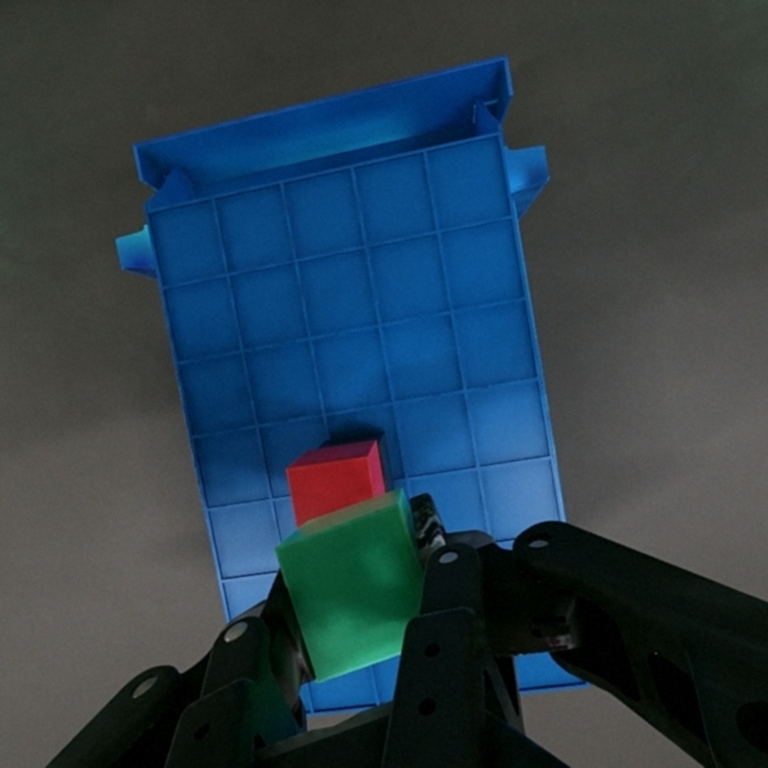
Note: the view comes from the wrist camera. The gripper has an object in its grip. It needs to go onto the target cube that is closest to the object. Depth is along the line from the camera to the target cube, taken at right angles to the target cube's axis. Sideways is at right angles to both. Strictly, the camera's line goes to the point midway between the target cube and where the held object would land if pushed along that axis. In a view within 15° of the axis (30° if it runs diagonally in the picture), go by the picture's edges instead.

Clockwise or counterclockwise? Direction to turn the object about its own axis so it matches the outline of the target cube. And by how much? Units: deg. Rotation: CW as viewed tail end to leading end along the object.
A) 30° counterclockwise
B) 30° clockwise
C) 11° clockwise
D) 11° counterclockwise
C
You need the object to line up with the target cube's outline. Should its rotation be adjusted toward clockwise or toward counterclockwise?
It should be adjusted toward clockwise.
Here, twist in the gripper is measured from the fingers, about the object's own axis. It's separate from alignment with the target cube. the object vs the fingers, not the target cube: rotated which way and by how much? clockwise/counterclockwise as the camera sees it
clockwise, 2°
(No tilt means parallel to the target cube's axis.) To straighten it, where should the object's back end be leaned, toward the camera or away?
It should be leaned away from the camera.
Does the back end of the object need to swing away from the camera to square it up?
Yes
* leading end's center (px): (371, 554)
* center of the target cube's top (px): (333, 503)
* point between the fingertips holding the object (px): (364, 541)
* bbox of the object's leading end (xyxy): [306, 486, 438, 623]
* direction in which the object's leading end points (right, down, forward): [0.07, 0.12, 0.99]
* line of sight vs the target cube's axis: 22°
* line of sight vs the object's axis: 16°
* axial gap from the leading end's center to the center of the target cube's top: 31.7 mm
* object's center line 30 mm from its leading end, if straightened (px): (358, 606)
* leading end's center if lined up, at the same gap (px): (315, 535)
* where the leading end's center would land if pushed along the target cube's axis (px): (379, 518)
